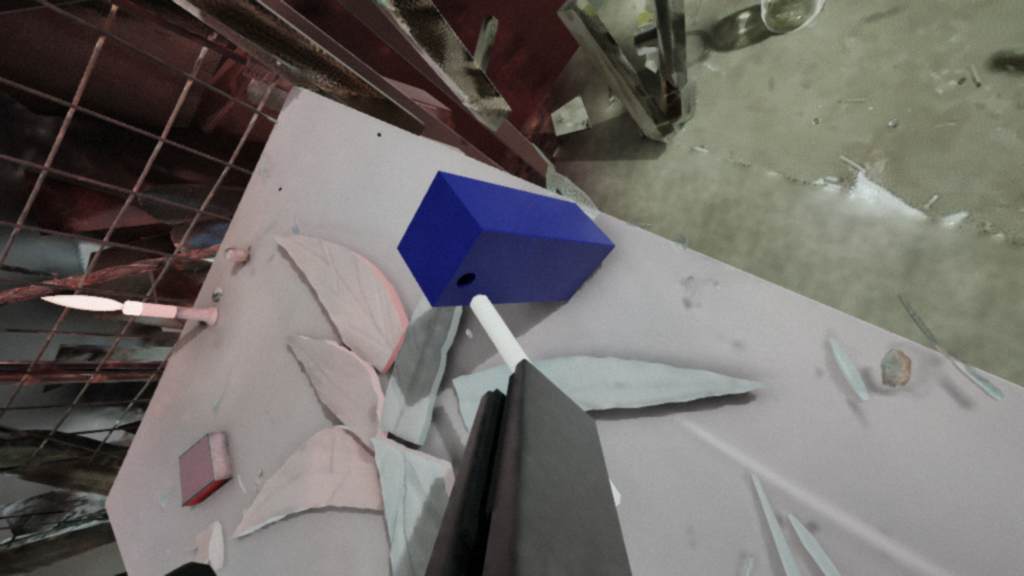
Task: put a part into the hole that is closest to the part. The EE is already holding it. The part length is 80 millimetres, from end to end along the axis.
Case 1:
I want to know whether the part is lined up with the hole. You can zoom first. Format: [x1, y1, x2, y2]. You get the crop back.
[410, 240, 540, 370]
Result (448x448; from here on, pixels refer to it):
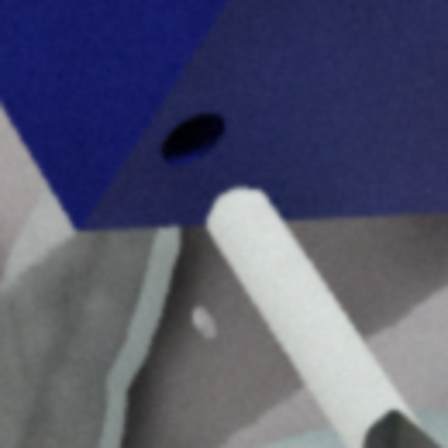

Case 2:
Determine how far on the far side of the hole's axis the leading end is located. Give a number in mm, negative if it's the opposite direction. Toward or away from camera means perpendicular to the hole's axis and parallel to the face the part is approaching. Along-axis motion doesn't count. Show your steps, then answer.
Leading end at (229, 201), hole at (193, 139)
Gap along the axis ≈ 7.6 mm
Pushed straight in, it lands at (195, 150)
Its miss has a component of 10.7 px away from the camera
Scale that way ≈ 4.93 px/mm
Offset = 10.7 / 4.93 = 2.2 mm
=> +2.2

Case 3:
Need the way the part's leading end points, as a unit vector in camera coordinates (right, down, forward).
[-0.51, -0.72, 0.47]

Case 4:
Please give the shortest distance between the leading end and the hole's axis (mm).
2.2 mm
